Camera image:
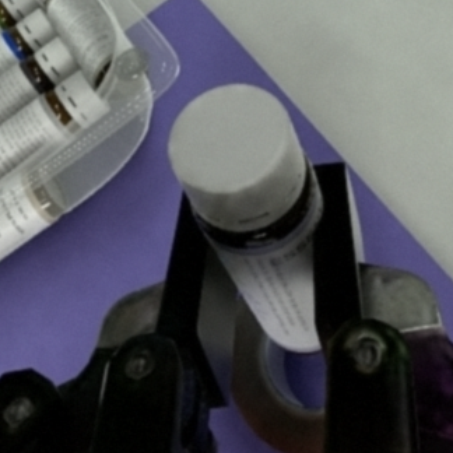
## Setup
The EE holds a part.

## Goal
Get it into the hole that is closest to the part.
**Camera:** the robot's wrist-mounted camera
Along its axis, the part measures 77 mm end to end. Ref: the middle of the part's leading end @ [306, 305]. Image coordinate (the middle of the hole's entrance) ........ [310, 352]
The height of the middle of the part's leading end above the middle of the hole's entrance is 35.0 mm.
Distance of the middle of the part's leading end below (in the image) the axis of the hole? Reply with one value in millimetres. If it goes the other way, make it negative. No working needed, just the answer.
-5.1
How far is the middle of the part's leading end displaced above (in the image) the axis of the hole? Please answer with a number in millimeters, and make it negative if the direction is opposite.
5.1
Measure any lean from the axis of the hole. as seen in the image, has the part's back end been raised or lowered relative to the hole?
it's been raised.
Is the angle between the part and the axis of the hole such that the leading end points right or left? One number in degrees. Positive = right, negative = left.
-2
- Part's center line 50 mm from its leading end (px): [262, 209]
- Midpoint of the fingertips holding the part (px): [274, 203]
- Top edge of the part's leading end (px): [304, 258]
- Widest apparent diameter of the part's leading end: 98 px
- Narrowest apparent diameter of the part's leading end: 94 px
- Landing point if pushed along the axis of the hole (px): [331, 331]
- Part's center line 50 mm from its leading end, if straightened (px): [252, 248]
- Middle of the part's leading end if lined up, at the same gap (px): [282, 329]
